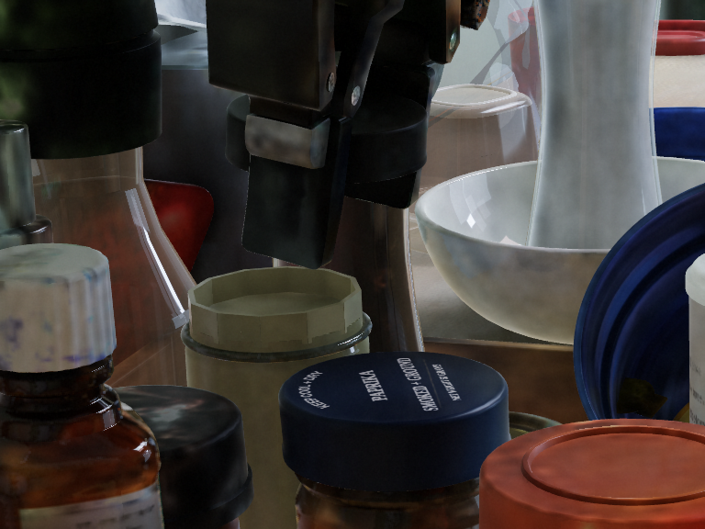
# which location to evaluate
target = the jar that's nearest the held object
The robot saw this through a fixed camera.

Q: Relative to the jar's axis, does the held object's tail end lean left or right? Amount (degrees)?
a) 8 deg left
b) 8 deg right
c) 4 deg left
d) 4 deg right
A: d
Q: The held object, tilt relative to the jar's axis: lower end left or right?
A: left
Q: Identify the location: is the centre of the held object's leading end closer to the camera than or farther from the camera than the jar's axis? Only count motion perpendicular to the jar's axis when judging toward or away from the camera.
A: closer
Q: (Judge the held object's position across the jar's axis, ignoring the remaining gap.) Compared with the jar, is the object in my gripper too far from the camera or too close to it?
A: It's too close to the camera.
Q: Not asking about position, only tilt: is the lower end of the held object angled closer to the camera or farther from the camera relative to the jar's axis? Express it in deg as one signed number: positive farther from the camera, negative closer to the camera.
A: +2
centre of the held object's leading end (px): (325, 156)
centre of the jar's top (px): (274, 290)
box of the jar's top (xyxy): [188, 266, 361, 315]
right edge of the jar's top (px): (361, 285)
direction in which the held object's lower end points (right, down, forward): [-0.03, 0.95, 0.31]
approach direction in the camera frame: [0.04, 0.96, 0.27]
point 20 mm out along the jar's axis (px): (270, 213)
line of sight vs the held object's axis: 75 deg
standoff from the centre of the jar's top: 34.3 mm
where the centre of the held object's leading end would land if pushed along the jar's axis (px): (331, 289)
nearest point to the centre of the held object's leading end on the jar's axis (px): (267, 157)
